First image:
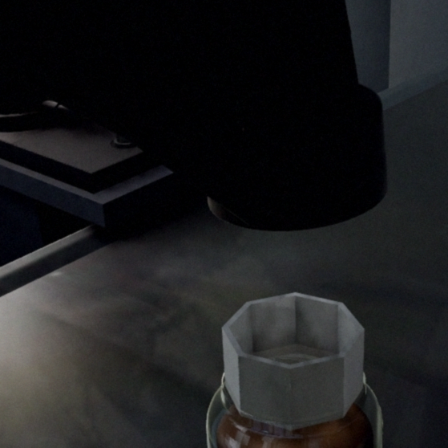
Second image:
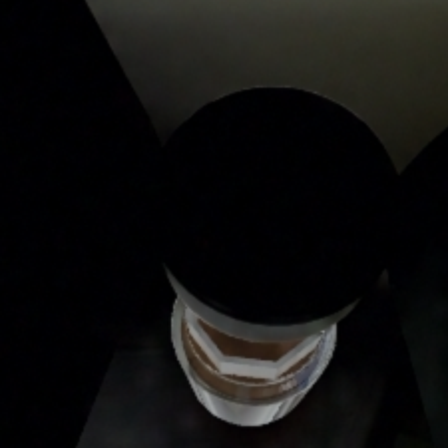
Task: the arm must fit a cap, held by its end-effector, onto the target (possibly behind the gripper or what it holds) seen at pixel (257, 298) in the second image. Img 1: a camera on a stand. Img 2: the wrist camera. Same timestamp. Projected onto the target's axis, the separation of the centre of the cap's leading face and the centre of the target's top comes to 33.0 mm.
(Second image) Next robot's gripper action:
Swing the cap's tail end 5 degrees away from the camera, pivoting on its leading end. Shift the cap 2.1 mm toward the camera. Then push it straight on.
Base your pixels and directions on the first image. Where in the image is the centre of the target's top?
(293, 327)
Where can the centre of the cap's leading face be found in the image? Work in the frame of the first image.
(297, 193)
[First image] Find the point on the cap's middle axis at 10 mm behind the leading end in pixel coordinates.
(293, 147)
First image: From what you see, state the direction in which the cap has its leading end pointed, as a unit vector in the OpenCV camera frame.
[0.10, 0.91, 0.40]
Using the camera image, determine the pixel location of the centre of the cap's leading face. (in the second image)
(270, 234)
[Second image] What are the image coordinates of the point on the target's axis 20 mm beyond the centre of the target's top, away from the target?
(262, 269)
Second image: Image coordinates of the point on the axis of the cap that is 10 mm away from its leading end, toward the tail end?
(273, 215)
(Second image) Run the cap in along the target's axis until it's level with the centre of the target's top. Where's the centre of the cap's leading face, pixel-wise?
(261, 289)
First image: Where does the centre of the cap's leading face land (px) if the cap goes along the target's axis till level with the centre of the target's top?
(300, 331)
